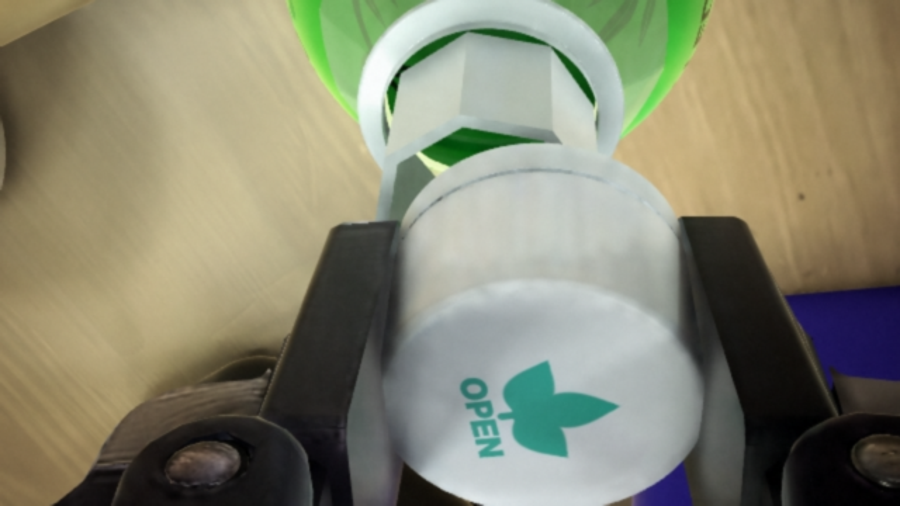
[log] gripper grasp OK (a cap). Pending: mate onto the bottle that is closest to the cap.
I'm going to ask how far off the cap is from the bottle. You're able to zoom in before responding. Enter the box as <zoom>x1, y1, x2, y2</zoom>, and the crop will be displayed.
<zoom>280, 6, 780, 506</zoom>
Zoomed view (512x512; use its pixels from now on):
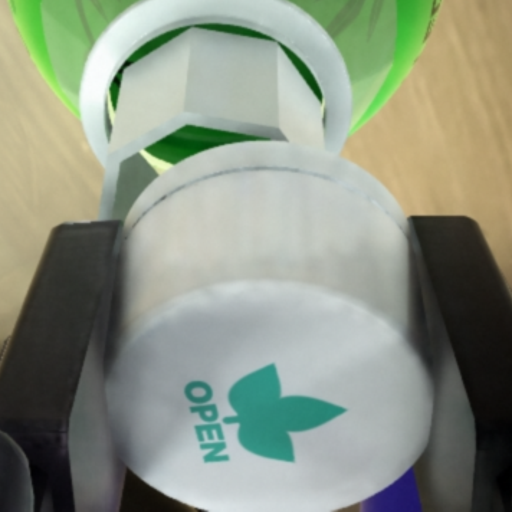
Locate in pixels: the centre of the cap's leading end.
[264, 263]
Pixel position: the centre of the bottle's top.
[209, 210]
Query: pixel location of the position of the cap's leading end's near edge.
[271, 138]
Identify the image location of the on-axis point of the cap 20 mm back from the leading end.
[265, 410]
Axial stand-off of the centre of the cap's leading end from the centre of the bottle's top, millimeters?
6.3 mm
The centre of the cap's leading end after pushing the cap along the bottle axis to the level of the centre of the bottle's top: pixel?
[264, 224]
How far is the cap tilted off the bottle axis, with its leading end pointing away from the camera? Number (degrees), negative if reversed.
1
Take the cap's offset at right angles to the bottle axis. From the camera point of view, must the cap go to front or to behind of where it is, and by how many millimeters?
To front, 1.7 mm
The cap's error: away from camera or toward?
Away from the camera.
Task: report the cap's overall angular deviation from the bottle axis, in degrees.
1 degree
